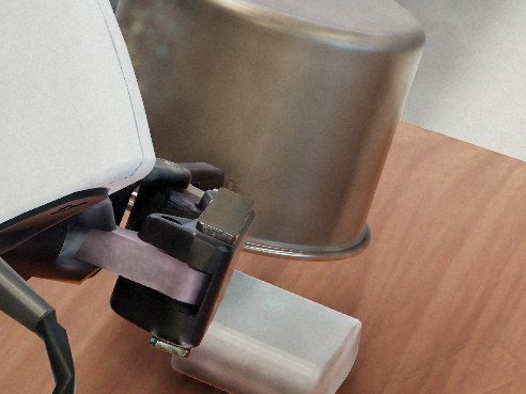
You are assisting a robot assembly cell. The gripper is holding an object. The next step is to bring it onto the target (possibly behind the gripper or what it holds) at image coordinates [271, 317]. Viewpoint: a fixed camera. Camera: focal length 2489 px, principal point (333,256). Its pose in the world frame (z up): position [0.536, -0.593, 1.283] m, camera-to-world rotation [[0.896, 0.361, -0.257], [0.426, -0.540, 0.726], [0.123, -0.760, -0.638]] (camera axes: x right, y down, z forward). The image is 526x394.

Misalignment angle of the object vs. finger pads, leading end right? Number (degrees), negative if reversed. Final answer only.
1.1
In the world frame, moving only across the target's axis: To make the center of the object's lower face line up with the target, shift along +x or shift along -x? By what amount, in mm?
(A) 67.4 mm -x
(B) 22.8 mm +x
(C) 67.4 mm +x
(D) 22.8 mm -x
B
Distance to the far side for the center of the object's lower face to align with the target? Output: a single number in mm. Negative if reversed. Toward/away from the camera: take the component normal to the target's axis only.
-7.8
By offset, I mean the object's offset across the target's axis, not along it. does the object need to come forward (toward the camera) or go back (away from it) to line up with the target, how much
forward, 7.8 mm
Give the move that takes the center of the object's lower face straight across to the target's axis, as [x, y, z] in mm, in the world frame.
[22.8, 0.8, 0.0]
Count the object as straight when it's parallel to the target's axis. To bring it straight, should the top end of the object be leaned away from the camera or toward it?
Lean it 22.1 degrees toward the camera.
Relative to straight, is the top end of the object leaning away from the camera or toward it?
It leans 22.1 degrees away from the camera.
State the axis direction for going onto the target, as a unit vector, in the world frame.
[0.00, 0.00, -1.00]
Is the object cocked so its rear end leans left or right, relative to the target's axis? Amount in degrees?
10.1° right
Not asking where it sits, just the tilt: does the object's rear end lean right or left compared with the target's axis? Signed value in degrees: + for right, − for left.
10.1
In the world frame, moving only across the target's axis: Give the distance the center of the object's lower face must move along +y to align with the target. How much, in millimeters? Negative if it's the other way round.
0.8
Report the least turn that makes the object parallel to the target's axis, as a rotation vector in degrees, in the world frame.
[24, -1, 0]
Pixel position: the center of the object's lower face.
(217,195)
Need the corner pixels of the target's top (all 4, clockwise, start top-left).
(225,263), (361,318), (320,374), (180,316)
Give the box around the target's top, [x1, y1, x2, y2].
[180, 263, 361, 374]
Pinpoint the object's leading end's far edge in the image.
(214,149)
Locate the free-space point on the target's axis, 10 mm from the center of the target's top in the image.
(275,293)
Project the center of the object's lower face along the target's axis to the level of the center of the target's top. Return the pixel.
(205,292)
